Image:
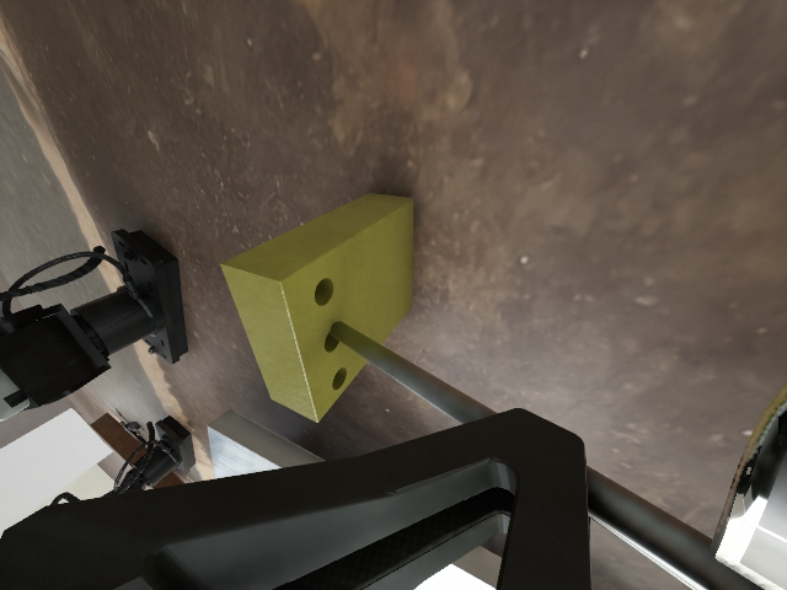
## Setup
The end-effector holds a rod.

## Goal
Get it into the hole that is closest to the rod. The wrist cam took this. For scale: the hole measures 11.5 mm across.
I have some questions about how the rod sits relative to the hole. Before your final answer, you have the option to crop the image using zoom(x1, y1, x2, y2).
zoom(300, 250, 430, 380)
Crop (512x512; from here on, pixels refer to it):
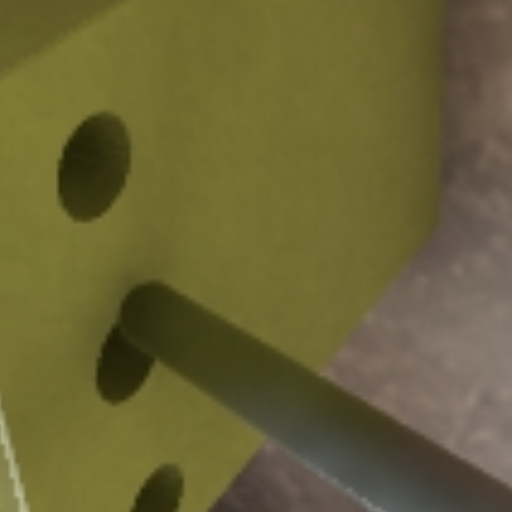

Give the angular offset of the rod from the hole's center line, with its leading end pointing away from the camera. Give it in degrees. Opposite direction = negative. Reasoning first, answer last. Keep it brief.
If it were straight, the rod would be seen about 58° from end-on
It's seen about 32° from end-on
Its tail end leans 58 - 32 = 26° towards the camera, so its leading end points away from the camera
Final answer: 26

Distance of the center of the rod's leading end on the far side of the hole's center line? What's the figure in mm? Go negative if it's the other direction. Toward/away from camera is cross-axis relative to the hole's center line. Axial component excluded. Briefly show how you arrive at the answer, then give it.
Leading end at (144, 310), hole at (128, 355)
Gap along the axis ≈ 1.5 mm
Pushed straight in, it lands at (133, 306)
Its miss has a component of 13.0 px towards the camera
Scale that way ≈ 4.77 px/mm
Offset = 13.0 / 4.77 = 2.7 mm
Final answer: -2.7

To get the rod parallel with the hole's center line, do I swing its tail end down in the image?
no
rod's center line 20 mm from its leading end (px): (234, 368)
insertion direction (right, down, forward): [-0.88, -0.24, 0.40]
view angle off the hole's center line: 58°
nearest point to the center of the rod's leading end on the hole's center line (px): (139, 358)
